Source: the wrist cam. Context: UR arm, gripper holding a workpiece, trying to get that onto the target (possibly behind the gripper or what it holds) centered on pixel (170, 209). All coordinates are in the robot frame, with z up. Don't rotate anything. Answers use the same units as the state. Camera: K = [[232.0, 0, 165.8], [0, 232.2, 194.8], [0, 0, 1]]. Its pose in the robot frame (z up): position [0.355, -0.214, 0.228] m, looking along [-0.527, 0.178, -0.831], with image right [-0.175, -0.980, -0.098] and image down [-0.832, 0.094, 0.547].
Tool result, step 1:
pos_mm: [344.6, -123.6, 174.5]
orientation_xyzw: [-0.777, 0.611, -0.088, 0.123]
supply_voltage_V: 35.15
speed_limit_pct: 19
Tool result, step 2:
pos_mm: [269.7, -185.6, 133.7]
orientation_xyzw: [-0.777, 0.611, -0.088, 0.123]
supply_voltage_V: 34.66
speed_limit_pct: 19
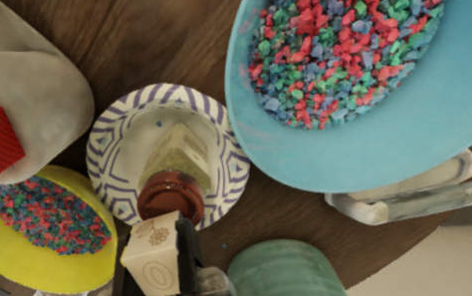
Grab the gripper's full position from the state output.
[269.7, -185.6, 133.7]

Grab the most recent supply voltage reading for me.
34.66 V

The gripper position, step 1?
[344.6, -123.6, 174.5]

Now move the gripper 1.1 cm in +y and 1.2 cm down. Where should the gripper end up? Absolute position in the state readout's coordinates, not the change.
[269.7, -174.6, 121.7]
